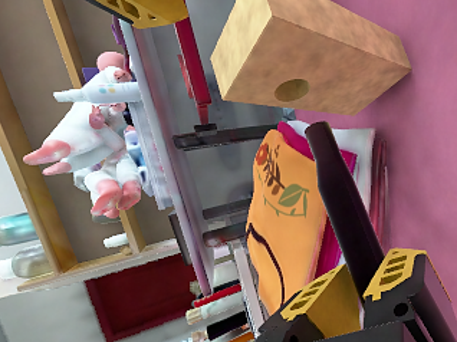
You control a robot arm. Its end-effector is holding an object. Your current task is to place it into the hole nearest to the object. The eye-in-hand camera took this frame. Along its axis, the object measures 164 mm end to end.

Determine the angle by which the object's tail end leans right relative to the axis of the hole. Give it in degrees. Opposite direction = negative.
1

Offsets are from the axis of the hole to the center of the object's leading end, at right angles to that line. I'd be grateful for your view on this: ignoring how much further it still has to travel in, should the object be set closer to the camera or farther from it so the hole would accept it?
closer
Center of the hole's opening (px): (292, 90)
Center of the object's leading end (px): (316, 127)
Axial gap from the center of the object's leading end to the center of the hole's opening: 25.3 mm
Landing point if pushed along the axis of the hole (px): (305, 93)
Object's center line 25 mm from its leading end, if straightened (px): (328, 161)
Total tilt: 1°
